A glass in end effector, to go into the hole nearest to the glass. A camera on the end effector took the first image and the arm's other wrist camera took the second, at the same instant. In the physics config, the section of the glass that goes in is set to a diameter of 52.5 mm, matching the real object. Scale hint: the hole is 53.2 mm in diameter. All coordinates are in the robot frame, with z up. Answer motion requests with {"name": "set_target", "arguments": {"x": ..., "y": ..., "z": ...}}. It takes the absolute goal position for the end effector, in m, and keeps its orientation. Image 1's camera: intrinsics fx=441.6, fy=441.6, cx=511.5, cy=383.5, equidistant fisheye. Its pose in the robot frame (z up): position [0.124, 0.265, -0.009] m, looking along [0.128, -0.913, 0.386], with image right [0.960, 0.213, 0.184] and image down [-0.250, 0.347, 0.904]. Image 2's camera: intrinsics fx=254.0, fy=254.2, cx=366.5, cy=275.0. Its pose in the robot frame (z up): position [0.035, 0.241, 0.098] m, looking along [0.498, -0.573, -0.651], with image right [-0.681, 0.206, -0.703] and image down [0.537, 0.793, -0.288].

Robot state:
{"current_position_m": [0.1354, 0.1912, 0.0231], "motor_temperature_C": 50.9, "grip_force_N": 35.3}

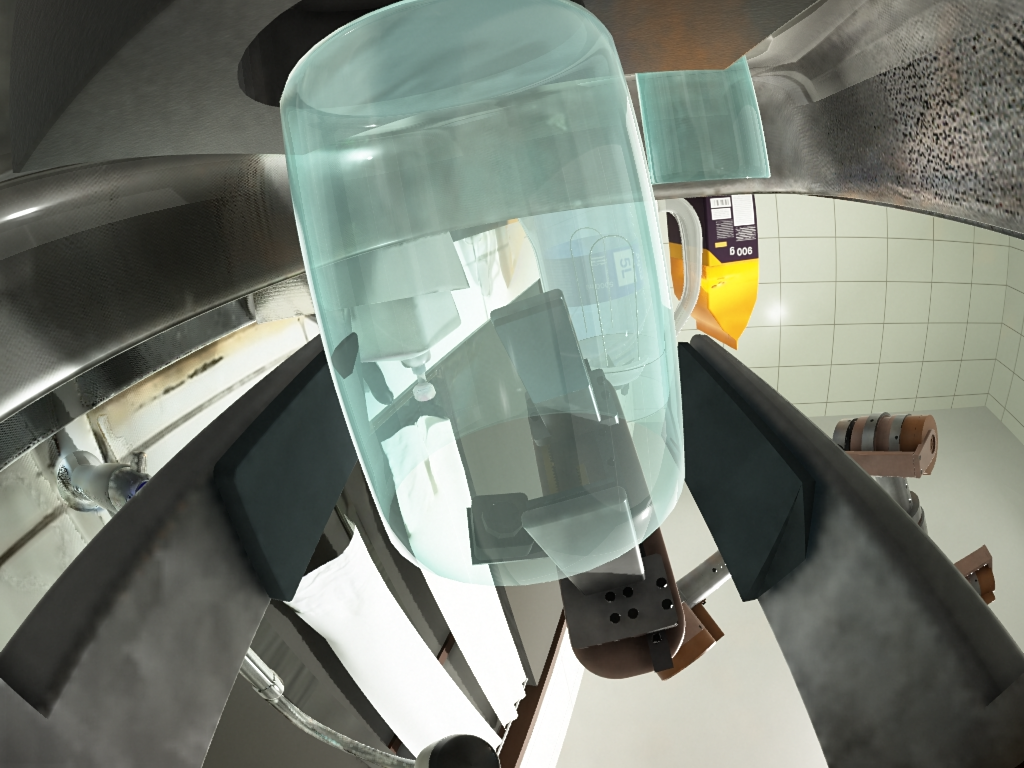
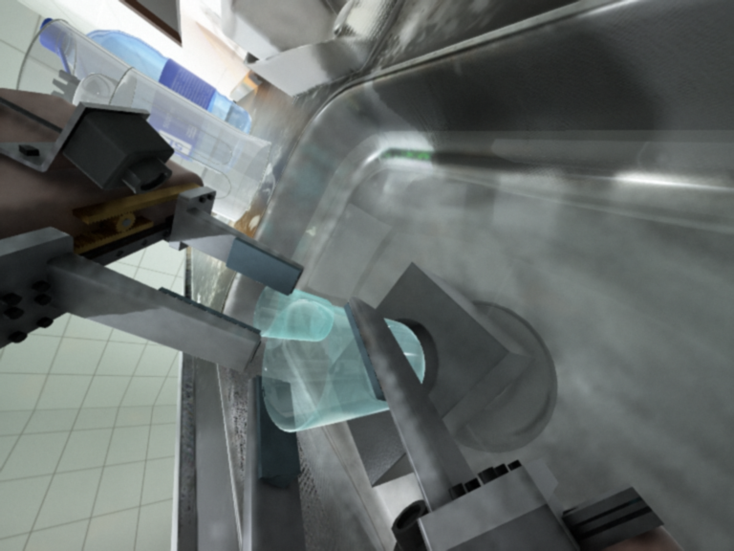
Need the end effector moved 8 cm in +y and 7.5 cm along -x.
{"name": "set_target", "arguments": {"x": 0.0604, "y": 0.2712, "z": 0.0231}}
